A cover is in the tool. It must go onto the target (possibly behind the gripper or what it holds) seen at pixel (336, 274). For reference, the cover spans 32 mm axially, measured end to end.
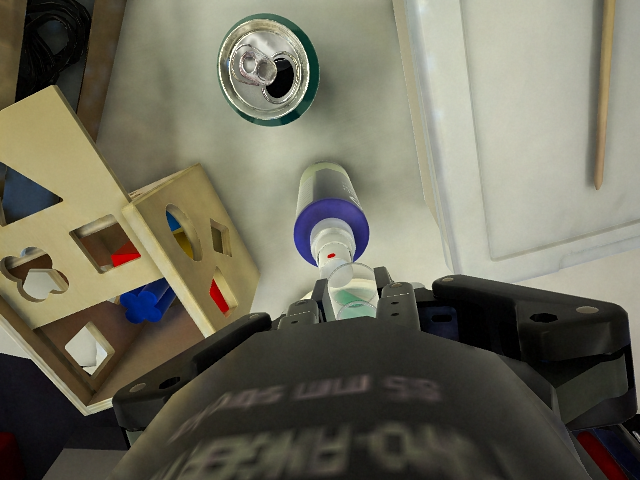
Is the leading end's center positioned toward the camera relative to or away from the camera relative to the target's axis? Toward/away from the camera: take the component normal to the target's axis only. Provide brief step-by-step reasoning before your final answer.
Leading end at (353, 285), target at (336, 274)
Gap along the axis ≈ 6.7 mm
Pushed straight on, it lands at (351, 278)
Its miss has a component of 6.9 px away from the camera
Scale that way ≈ 1.68 px/mm
Offset = 6.9 / 1.68 = 4.1 mm
=> away
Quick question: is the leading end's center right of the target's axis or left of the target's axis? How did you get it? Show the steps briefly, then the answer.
Leading end at (353, 285), target at (336, 274)
Gap along the axis ≈ 6.7 mm
Pushed straight on, it lands at (351, 278)
Its miss has a component of 13.9 px right
Scale that way ≈ 1.91 px/mm
Offset = 13.9 / 1.91 = 7.3 mm
=> right
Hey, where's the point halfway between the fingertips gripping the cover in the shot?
(355, 293)
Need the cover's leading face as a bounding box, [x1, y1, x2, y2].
[327, 262, 378, 307]
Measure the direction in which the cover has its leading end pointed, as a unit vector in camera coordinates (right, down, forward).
[0.01, -0.36, 0.93]
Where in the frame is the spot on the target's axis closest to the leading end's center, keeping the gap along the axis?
(337, 280)
